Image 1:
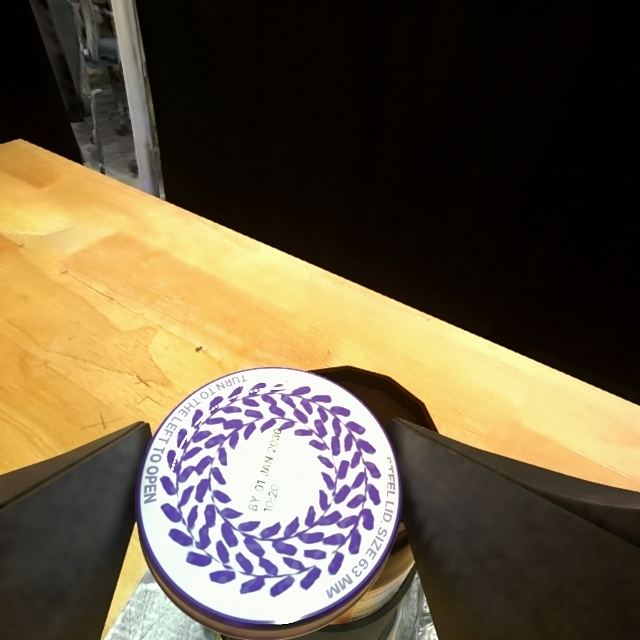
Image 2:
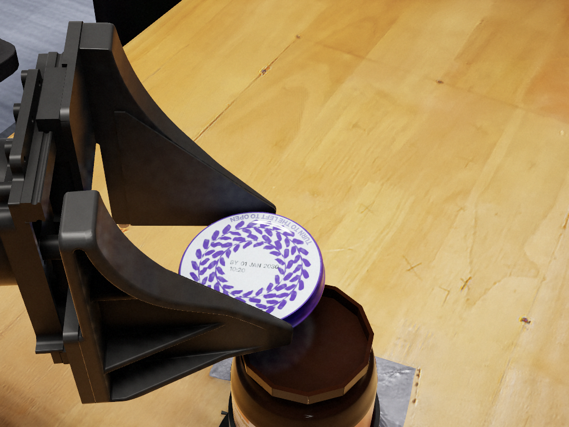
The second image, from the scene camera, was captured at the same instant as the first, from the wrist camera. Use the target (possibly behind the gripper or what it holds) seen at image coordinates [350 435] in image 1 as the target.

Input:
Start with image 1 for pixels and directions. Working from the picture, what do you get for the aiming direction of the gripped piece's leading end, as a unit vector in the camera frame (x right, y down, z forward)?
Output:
[-0.12, 0.68, 0.72]
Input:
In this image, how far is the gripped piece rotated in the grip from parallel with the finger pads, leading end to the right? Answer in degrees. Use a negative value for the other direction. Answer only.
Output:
-1
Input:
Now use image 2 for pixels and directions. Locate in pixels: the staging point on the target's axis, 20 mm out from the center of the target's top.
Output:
(307,308)
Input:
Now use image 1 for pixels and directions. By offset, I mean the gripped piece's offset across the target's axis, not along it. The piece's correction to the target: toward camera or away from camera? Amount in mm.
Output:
Away from camera, 27 mm.
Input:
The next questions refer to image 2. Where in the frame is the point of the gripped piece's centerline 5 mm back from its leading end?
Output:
(251,271)
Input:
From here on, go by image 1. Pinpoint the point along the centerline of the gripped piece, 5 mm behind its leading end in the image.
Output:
(273,477)
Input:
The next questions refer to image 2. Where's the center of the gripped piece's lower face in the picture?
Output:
(252,277)
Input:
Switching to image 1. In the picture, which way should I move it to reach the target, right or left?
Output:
right
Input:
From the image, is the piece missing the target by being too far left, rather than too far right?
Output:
Yes
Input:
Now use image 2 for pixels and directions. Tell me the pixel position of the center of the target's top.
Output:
(306,334)
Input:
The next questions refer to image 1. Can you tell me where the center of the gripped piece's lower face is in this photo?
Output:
(272,485)
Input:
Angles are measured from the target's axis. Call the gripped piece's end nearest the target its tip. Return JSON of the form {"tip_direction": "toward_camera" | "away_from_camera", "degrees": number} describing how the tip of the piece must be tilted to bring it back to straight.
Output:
{"tip_direction": "toward_camera", "degrees": 4}
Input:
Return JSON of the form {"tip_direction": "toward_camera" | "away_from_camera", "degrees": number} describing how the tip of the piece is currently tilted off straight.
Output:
{"tip_direction": "away_from_camera", "degrees": 4}
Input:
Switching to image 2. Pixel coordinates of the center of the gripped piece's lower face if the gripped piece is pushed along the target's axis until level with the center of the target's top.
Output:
(253,292)
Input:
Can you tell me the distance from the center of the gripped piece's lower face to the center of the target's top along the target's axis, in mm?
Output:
12 mm
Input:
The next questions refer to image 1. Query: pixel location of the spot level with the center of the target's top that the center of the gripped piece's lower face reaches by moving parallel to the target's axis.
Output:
(272,505)
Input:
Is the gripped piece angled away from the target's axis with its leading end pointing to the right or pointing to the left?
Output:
Left
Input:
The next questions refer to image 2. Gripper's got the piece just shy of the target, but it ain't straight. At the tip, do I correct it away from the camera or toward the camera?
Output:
Toward
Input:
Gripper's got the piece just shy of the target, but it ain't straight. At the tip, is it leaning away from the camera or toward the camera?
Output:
Away
